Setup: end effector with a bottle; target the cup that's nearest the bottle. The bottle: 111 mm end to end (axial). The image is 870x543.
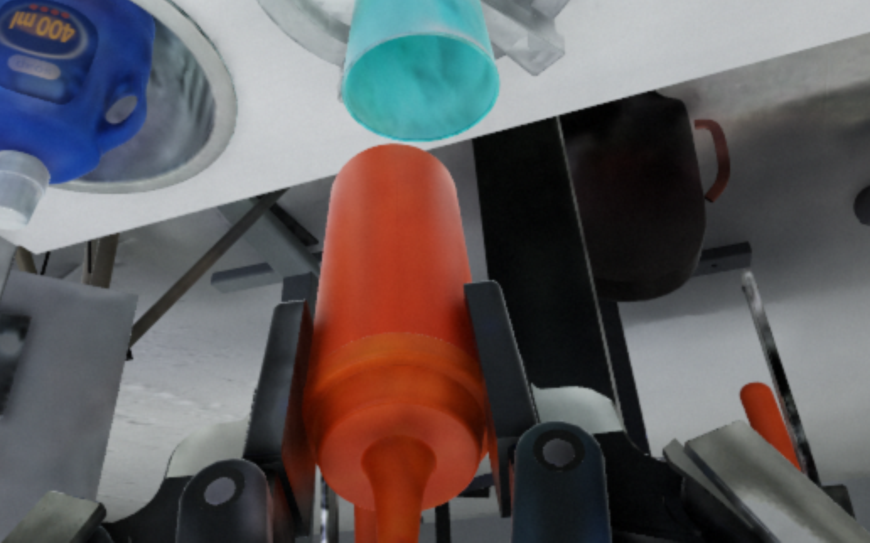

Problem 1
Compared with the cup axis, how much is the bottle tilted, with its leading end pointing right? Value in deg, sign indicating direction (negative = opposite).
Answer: -1

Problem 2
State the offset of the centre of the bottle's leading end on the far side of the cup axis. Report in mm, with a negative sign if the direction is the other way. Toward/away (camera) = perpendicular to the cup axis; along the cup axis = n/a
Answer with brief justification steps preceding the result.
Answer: Leading end at [393, 198], cup at [420, 92]
Gap along the axis ≈ 35.2 mm
Pushed straight in, it lands at [391, 106]
Its miss has a component of 13.4 px to the far side
Scale that way ≈ 2.21 px/mm
Offset = 13.4 / 2.21 = 6.1 mm
So: 6.1

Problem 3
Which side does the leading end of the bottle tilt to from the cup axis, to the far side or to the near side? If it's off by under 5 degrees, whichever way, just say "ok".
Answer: Far side
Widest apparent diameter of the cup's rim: 150 px
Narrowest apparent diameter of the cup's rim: 104 px
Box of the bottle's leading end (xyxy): [331, 141, 455, 250]
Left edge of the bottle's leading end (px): [331, 201]
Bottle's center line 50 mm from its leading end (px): [396, 306]
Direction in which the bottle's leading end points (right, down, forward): [-0.02, -0.49, 0.87]
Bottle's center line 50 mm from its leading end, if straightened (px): [397, 366]
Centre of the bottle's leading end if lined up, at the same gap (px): [425, 185]
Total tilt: 26 degrees
